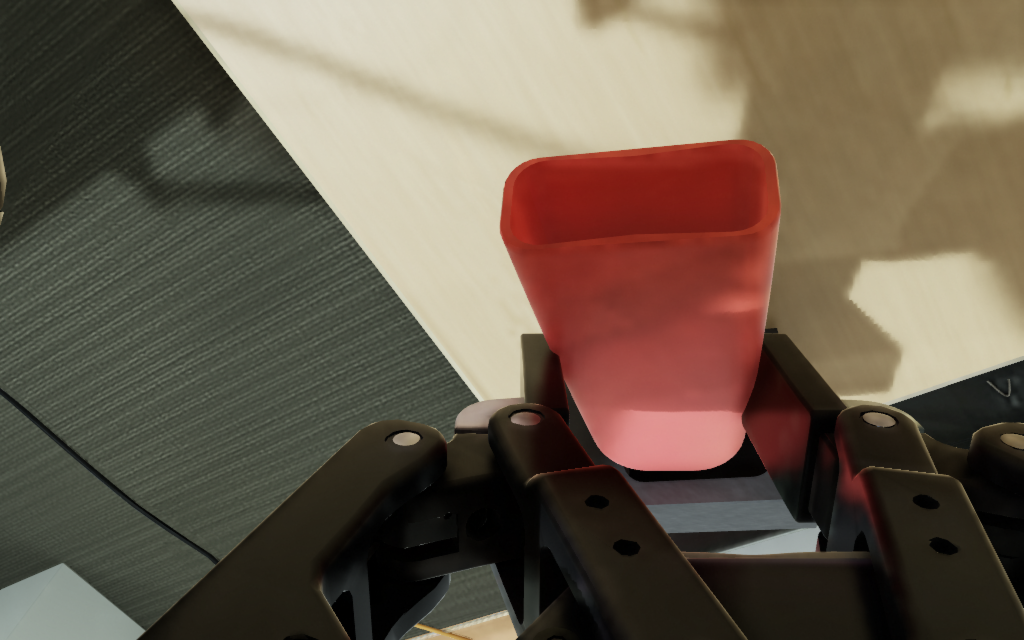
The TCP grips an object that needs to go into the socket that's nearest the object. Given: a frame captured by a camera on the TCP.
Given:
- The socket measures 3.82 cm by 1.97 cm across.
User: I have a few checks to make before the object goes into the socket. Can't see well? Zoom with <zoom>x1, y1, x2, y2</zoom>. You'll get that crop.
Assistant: <zoom>420, 60, 970, 610</zoom>
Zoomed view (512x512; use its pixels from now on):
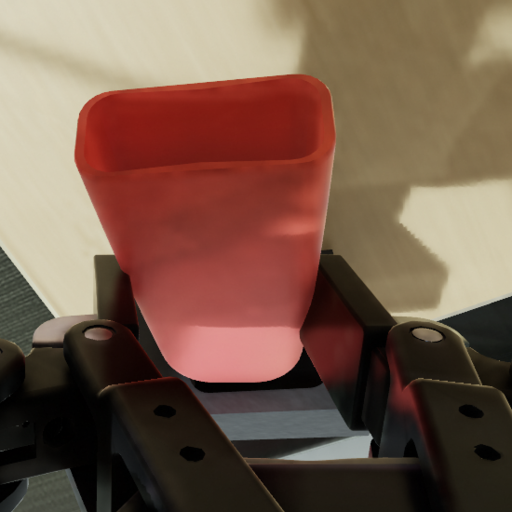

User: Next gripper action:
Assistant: Tilt the object's back end 4° away from the camera, pivoting on its leading end. Roll it 2° counterclockwise, as seen from its back end. Move the object 6 mm right. Then push it straight in.
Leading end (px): (233, 359)
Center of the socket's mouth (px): (256, 357)
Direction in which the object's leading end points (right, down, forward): [0.22, 0.50, 0.84]
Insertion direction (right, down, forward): [0.24, 0.55, 0.80]
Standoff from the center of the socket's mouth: 1 mm
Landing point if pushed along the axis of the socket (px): (234, 360)
